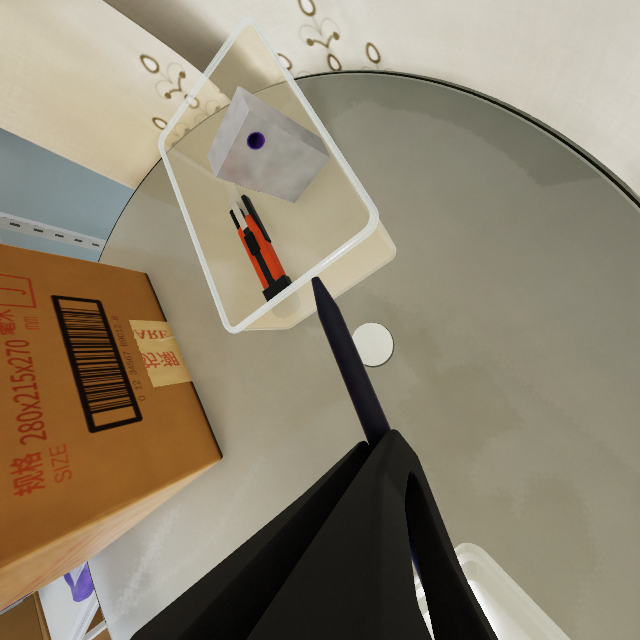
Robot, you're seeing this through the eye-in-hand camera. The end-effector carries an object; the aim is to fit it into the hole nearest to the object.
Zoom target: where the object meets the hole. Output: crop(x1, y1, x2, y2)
crop(140, 70, 460, 390)
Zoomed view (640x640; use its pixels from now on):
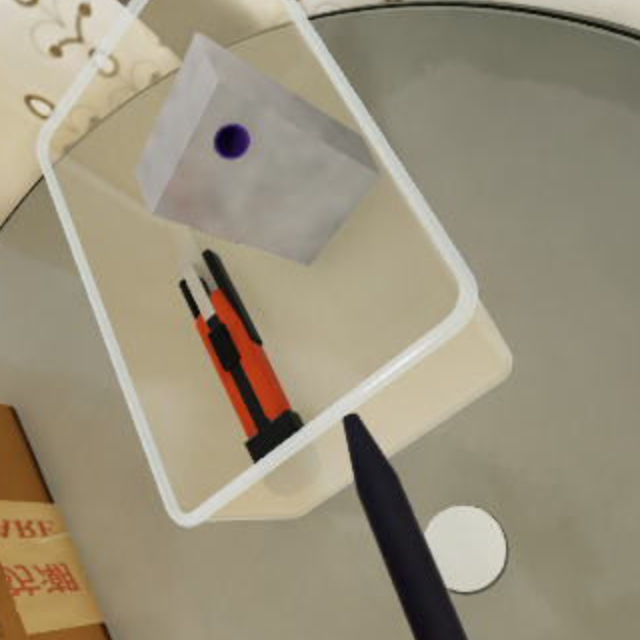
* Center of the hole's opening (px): [231, 142]
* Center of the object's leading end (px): [348, 414]
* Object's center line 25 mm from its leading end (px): [388, 509]
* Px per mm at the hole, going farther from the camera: 3.4
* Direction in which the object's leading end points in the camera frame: [-0.35, -0.88, 0.34]
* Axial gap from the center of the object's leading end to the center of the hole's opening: 90.3 mm
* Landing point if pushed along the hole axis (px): [229, 134]

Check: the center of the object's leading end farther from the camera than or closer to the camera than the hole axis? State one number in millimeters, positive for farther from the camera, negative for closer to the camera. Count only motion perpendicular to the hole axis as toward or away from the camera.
-2.3

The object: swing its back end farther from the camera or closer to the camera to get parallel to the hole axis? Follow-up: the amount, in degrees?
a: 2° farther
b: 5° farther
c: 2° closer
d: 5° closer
b

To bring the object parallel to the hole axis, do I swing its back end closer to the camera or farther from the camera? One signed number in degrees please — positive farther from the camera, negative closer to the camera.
5
